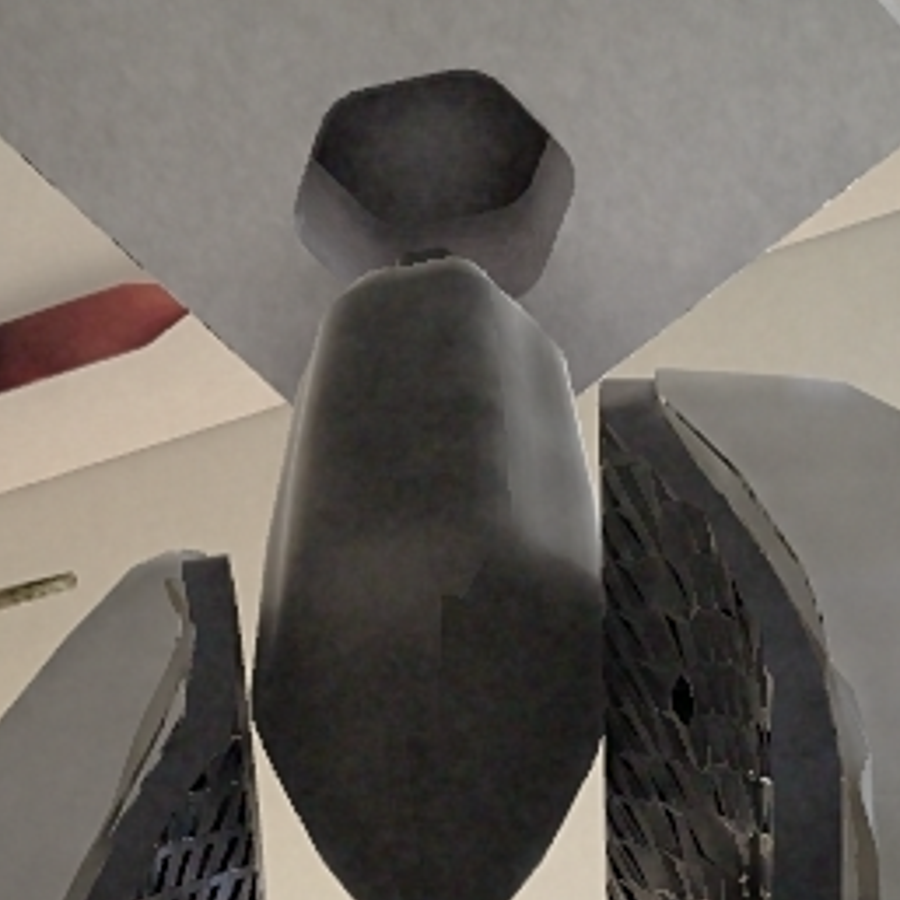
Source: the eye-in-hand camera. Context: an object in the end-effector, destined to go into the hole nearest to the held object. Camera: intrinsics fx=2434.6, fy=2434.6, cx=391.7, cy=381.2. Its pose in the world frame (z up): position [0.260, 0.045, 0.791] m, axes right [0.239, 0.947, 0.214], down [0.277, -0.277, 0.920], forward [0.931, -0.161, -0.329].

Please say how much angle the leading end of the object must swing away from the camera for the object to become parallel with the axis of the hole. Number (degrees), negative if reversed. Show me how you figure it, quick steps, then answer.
If it were straight, the object would be seen about 27° from end-on
It's seen about 32° from end-on
Its tail end leans 32 - 27 = 5° farther from the camera, so its leading end points closer to the camera
Answer: 5

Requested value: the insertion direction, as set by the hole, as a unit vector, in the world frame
[0.68, 0.00, -0.74]

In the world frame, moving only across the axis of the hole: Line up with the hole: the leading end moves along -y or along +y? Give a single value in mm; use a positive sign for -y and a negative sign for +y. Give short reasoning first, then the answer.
Move right ≈ 0.4 mm, along [0.22, 0.96, 0.20]
Move farther from the camera ≈ -3.0 mm, along [0.70, -0.29, 0.65]
y: 0.4 × 0.96 + -3.0 × -0.29 = 1.3 mm
Answer: -1.3

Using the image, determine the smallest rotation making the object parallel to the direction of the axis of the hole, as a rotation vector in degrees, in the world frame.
[-1, -5, -1]

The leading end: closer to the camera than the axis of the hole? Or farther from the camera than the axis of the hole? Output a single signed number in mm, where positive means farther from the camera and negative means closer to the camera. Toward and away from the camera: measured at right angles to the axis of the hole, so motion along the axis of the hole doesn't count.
3.0

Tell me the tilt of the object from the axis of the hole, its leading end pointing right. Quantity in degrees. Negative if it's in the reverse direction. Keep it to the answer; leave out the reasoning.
0

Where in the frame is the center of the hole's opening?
[433, 199]

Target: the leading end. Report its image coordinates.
[430, 282]

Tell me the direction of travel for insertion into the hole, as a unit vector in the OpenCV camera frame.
[0.00, -0.49, 0.87]

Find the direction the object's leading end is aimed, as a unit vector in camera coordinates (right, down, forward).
[0.01, -0.57, 0.83]

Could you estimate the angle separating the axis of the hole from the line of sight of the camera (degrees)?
25

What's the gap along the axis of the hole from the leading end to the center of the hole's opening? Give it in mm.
6.6 mm

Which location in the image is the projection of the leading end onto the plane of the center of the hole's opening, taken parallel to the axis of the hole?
[429, 239]

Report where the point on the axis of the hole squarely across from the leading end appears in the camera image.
[434, 241]
